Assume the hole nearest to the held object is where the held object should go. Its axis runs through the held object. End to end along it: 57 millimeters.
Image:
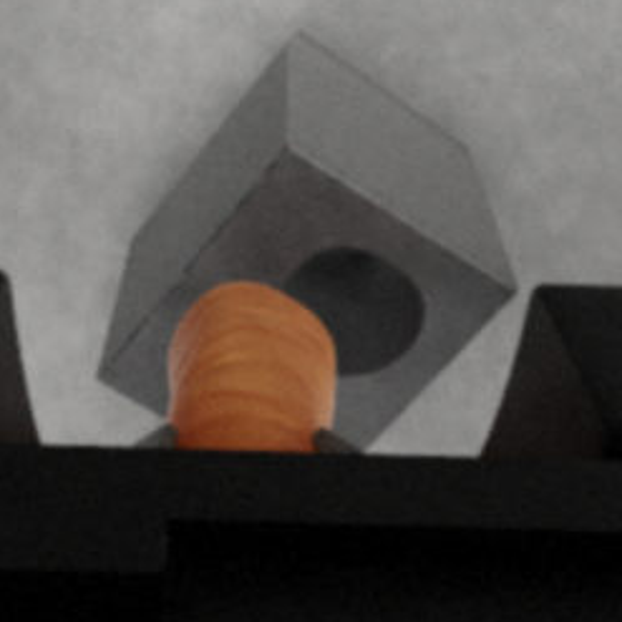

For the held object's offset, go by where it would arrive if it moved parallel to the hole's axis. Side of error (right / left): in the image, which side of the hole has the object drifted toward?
Left
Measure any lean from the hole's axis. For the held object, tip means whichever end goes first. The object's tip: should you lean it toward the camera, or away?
toward
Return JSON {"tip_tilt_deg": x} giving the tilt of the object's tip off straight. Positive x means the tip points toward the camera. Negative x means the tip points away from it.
{"tip_tilt_deg": -5}
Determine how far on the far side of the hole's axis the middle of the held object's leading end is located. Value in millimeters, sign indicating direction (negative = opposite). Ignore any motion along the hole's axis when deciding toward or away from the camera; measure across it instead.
-11
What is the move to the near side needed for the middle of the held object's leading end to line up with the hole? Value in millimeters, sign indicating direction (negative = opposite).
-11
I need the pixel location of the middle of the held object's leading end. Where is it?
(248, 352)
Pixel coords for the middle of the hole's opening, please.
(345, 313)
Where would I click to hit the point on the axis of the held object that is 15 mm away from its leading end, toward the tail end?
(245, 417)
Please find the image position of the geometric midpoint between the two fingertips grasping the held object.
(237, 451)
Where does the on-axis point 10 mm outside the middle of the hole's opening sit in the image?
(348, 351)
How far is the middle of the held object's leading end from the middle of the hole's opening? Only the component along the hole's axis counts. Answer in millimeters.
21 mm
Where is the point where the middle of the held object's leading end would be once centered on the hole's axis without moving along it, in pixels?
(352, 399)
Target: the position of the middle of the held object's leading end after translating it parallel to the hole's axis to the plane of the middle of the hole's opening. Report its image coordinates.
(253, 271)
